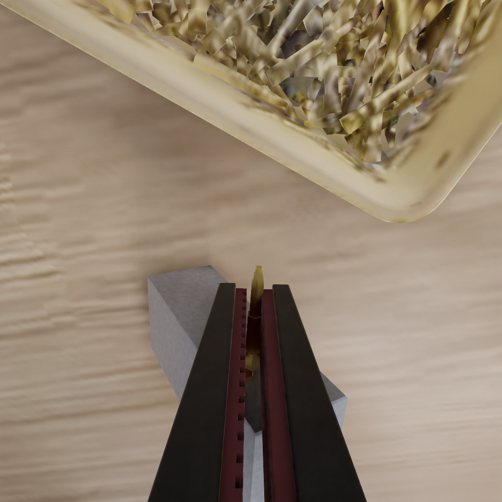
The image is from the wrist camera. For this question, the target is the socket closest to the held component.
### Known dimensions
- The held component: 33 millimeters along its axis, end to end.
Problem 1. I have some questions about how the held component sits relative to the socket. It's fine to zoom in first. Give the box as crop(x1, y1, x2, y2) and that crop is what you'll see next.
crop(190, 270, 340, 420)
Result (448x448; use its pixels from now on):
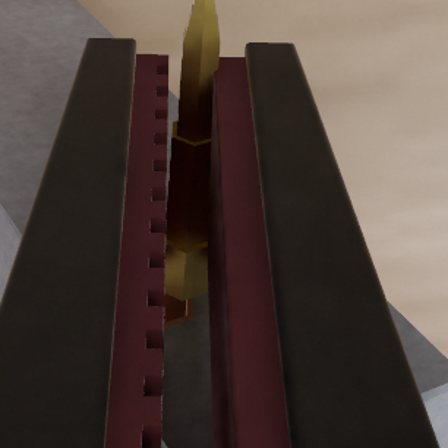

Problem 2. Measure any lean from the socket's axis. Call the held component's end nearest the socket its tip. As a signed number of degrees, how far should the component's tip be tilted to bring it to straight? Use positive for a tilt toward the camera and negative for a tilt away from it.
+4°

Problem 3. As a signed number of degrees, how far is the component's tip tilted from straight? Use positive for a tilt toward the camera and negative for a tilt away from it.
-4°

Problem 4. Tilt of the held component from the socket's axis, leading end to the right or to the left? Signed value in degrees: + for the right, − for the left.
-1

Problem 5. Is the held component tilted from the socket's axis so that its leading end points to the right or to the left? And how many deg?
left, 1 degree
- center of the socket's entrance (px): (155, 301)
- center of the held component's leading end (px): (182, 279)
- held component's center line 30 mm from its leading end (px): (203, 19)
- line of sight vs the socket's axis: 51 degrees
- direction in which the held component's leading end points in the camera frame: [-0.06, 0.89, 0.45]
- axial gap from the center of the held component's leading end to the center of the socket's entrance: 2.7 mm
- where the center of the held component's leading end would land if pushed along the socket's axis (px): (181, 301)
